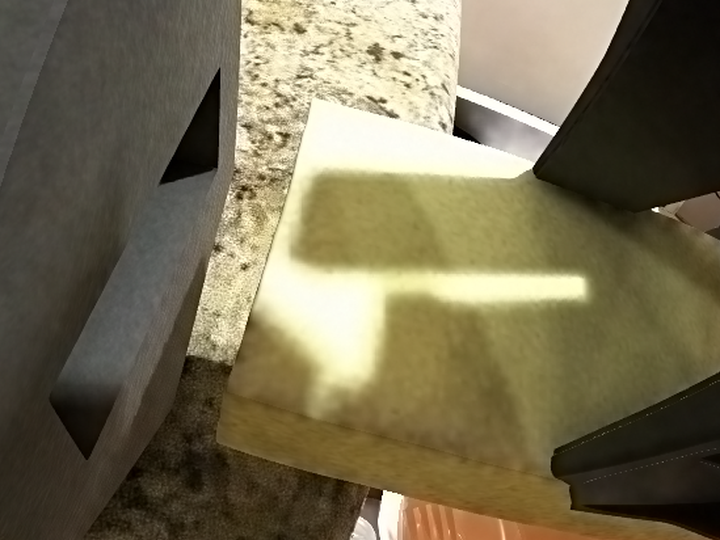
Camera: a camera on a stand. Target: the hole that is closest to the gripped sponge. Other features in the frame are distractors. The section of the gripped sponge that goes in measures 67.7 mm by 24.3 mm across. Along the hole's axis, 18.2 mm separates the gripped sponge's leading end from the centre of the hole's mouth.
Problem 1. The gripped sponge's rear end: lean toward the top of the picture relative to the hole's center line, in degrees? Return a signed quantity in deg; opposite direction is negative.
0

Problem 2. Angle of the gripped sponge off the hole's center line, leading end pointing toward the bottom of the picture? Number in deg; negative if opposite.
0

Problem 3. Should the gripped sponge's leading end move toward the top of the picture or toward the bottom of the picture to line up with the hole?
Down

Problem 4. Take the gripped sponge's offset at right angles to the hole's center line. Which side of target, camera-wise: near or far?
Far.

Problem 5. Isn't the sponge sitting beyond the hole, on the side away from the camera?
Yes
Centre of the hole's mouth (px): (160, 246)
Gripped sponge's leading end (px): (271, 252)
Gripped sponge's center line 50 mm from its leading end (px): (518, 323)
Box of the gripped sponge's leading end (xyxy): [212, 95, 311, 444]
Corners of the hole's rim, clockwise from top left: (220, 64), (218, 169), (87, 462), (47, 398)
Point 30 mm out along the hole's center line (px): (331, 292)
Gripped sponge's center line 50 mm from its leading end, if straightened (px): (519, 323)
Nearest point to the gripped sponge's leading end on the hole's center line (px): (263, 274)
